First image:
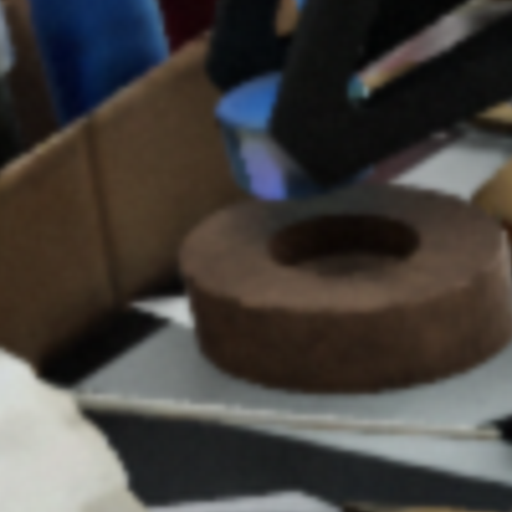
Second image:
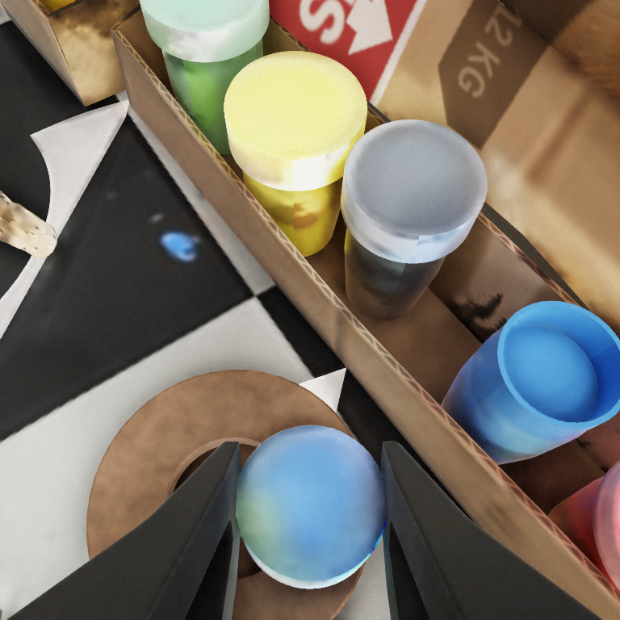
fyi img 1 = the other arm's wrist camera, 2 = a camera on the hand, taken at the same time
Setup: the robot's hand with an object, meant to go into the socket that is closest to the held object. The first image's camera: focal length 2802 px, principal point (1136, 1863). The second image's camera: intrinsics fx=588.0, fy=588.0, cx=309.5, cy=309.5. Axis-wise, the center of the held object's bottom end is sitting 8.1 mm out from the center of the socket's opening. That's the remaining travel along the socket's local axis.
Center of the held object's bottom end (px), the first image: (309, 166)
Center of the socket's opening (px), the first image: (343, 243)
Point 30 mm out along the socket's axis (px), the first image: (311, 66)
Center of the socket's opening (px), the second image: (231, 505)
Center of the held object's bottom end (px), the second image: (309, 511)
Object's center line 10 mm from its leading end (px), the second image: (311, 500)
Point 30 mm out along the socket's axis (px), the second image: (213, 486)
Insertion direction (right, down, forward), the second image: [-0.02, 0.41, 0.91]
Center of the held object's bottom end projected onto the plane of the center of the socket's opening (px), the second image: (308, 514)
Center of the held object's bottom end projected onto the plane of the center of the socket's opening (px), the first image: (317, 212)

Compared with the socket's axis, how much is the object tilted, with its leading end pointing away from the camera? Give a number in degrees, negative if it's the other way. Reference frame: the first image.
1.7

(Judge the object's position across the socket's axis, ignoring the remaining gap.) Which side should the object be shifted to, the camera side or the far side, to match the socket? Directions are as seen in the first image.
The camera side, 16.4 mm.

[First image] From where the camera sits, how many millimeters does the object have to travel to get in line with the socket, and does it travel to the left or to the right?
3.7 mm, to the right

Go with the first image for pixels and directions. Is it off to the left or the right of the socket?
left

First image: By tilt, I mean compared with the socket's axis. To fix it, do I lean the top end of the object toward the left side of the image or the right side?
Right side

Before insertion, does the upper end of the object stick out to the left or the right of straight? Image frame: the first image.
left
